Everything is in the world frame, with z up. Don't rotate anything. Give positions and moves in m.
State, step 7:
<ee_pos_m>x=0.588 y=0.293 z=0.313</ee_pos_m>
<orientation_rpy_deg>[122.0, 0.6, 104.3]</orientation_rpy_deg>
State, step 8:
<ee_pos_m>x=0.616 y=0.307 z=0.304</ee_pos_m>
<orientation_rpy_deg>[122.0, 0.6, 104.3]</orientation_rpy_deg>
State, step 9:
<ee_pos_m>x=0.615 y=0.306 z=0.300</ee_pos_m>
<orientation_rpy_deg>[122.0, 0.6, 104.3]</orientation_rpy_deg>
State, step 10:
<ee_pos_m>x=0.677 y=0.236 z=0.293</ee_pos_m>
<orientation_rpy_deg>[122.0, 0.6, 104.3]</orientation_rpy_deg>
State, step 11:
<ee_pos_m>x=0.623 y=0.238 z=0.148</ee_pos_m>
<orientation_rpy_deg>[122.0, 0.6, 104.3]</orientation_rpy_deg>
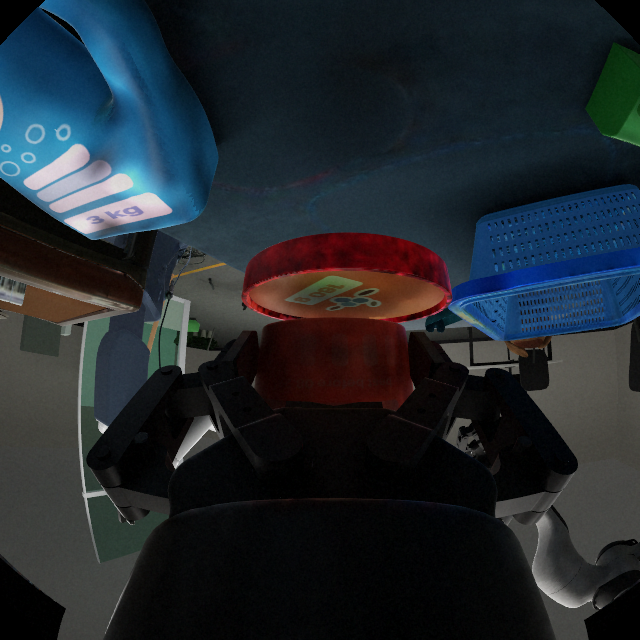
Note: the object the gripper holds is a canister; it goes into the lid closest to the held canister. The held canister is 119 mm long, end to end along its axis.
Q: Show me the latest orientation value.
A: [122.0, 0.6, 104.3]

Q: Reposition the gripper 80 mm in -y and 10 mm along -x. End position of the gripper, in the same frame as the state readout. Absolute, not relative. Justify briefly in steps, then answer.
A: Now at x=0.623 y=0.238 z=0.148
Move by x=-0.010 y=-0.080 z=0.000
x: 0.623 - 0.010 = 0.613
y: 0.238 - 0.080 = 0.158
z: 0.148 + 0.000 = 0.148
=> x=0.613 y=0.158 z=0.148

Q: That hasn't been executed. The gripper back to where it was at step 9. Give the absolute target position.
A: x=0.615 y=0.306 z=0.300
